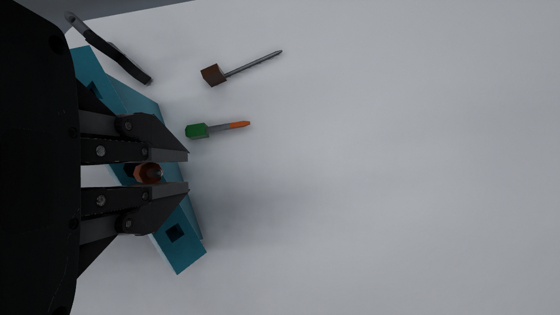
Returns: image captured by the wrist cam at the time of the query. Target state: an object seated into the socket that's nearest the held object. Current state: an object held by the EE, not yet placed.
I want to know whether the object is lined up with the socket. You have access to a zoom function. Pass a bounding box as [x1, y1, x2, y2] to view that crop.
[80, 130, 180, 230]
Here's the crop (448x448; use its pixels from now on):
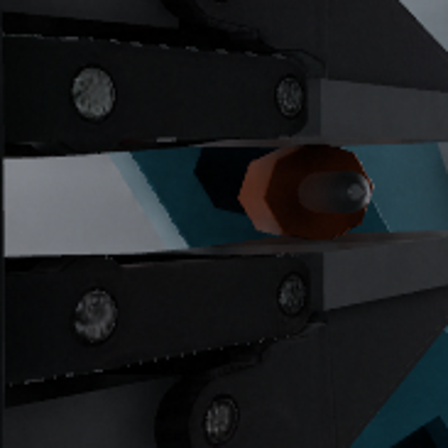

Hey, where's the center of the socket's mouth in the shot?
(253, 166)

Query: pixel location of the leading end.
(290, 192)

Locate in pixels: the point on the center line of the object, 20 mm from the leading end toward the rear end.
(323, 192)

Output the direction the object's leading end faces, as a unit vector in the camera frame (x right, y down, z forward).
[-0.61, 0.05, 0.79]

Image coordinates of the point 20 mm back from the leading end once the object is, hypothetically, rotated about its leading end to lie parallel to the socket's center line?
(322, 192)

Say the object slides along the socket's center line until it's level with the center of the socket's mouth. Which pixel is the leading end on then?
(268, 192)

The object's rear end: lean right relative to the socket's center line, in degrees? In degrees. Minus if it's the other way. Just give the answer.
0

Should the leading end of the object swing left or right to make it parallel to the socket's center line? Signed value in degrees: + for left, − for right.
0

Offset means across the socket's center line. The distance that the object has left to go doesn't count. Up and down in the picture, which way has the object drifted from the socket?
Down

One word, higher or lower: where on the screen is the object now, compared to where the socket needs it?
lower
